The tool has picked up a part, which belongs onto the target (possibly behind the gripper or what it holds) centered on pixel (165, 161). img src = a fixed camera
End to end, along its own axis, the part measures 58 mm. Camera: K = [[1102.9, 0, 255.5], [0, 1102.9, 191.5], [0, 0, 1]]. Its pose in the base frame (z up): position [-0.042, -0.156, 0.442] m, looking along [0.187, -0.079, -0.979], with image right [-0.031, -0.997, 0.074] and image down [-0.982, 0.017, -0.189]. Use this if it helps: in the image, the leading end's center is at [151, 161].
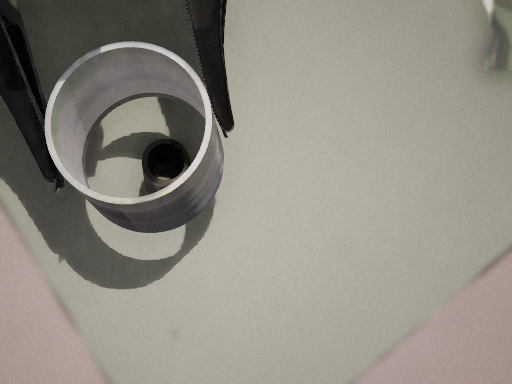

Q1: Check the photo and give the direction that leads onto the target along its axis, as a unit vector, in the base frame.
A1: [0.00, 0.00, -1.00]
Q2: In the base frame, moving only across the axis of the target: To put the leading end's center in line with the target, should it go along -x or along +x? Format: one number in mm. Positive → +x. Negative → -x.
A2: +0.6
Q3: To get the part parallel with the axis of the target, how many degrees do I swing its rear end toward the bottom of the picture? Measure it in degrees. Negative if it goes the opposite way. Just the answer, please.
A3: 0
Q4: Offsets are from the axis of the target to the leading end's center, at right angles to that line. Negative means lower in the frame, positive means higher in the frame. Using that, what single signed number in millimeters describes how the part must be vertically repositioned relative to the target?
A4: +0.8 mm
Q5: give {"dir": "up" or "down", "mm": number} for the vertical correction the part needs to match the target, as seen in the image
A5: {"dir": "up", "mm": 0.8}
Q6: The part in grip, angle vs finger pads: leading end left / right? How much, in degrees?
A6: 0°
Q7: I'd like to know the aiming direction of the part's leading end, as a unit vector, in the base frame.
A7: [-0.01, -0.11, -0.99]
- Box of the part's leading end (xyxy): [80, 91, 223, 233]
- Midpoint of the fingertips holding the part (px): [141, 155]
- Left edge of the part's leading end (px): [79, 162]
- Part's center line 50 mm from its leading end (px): [131, 127]
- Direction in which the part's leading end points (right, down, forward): [0.04, 0.19, 0.98]
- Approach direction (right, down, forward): [-0.07, 0.19, 0.98]
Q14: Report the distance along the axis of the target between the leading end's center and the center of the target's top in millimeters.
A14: Hard to tell from nearly end-on: roughly 0 to 26 mm. A look from the side would help.
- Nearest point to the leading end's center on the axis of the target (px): [165, 159]
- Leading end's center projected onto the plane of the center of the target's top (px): [152, 163]
